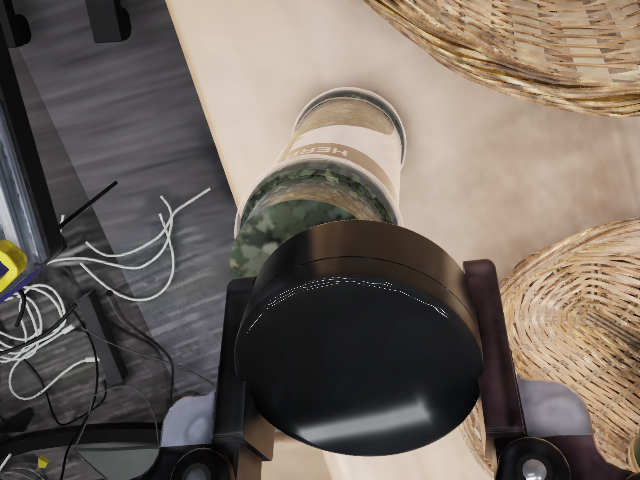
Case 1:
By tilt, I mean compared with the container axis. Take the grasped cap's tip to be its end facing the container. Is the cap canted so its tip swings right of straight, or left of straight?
Left
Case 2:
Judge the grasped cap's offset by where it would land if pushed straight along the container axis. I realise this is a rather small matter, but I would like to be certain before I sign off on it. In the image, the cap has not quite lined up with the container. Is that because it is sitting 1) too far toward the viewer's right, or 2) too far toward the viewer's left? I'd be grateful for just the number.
1
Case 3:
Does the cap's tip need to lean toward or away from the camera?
It needs to lean away from the camera.
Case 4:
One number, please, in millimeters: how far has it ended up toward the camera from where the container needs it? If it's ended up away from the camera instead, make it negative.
+5 mm
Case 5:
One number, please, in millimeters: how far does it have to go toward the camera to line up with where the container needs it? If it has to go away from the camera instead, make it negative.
-5 mm
